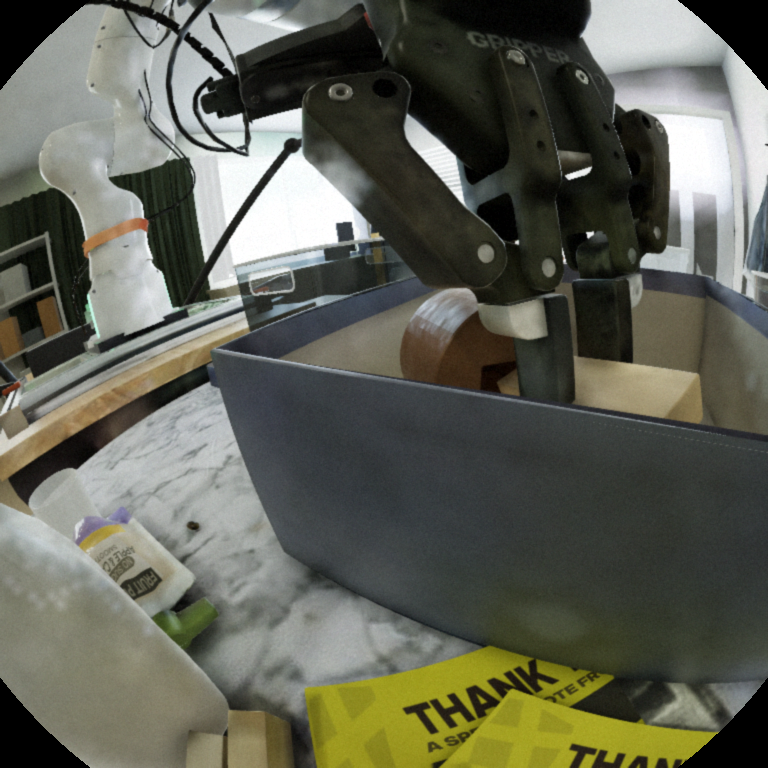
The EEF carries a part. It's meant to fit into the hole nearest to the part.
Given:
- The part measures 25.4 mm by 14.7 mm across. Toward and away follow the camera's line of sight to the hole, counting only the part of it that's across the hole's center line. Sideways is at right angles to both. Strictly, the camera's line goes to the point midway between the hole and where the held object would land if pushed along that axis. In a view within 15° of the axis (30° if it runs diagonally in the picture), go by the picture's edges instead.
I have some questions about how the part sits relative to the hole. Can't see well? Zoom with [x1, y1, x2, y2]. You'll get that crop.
[440, 300, 760, 620]
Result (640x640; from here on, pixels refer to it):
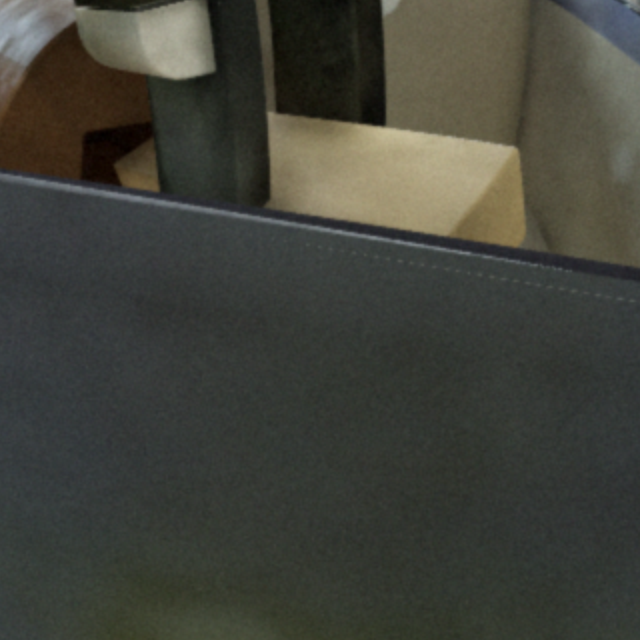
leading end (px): (169, 162)
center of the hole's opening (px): (133, 159)
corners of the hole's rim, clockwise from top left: (83, 132), (184, 116), (177, 183), (79, 204)
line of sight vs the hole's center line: 42°
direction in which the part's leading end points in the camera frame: [-0.19, -0.15, 0.97]
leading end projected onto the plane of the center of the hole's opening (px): (153, 152)
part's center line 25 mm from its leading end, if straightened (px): (246, 210)
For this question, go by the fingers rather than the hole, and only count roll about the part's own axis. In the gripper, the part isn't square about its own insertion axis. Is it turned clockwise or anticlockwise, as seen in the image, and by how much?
anticlockwise, 14°
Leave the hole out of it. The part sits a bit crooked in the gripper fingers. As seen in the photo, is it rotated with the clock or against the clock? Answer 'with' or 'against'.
against
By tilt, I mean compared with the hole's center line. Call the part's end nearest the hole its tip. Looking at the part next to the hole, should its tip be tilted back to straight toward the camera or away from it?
Its tip should be tilted back toward the camera.
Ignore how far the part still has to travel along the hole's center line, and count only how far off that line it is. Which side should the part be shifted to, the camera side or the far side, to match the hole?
The camera side, 4.1 mm.
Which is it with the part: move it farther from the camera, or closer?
Move it closer to the camera, 4.1 mm.
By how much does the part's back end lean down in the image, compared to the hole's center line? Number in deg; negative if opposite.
-10
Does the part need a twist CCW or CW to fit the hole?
It needs a 23° twist CW.
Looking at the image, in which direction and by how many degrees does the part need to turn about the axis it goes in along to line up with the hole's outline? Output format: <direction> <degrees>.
clockwise 23
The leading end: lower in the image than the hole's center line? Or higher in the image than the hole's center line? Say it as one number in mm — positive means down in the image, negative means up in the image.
-3.5
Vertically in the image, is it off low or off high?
High
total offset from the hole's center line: 5.4 mm
